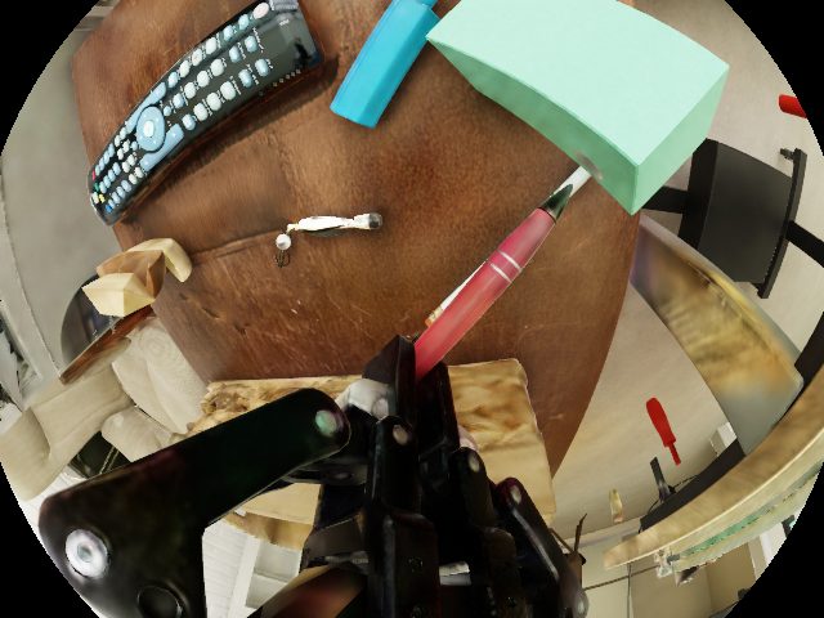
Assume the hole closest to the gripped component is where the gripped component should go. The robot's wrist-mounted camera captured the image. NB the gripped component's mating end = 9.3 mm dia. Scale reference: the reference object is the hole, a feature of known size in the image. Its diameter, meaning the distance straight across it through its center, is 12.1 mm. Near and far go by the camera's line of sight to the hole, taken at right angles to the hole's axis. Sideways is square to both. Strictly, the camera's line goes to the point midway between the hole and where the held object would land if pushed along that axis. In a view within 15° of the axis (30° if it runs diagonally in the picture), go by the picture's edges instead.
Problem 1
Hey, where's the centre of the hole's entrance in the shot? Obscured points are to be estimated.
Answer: (589, 165)
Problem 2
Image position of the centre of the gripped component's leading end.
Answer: (573, 183)
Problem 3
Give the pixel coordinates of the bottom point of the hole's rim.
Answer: (601, 178)
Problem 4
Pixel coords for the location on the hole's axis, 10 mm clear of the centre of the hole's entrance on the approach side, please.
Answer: (569, 184)
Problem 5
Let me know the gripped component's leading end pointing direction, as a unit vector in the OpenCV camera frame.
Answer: [0.64, -0.74, -0.20]
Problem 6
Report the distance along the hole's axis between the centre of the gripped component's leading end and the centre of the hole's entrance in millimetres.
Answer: 8.1 mm
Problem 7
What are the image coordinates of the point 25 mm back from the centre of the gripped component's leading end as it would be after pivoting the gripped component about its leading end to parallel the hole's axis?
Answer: (524, 230)
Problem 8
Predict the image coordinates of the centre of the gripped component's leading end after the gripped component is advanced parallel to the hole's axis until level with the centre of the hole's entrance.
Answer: (588, 168)
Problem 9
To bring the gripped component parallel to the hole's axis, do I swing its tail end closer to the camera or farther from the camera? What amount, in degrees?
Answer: 18° farther
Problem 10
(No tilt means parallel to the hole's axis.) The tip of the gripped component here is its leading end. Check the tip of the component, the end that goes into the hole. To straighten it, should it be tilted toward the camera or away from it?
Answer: Toward the camera
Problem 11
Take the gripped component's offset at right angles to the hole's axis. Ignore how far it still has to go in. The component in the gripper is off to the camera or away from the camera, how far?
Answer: Away from the camera, 4.6 mm.
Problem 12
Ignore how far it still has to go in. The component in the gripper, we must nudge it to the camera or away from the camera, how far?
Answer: To the camera, 4.6 mm.
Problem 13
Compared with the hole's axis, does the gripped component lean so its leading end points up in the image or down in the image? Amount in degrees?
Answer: 5° up
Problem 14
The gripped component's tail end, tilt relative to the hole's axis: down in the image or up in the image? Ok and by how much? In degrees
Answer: 5° down
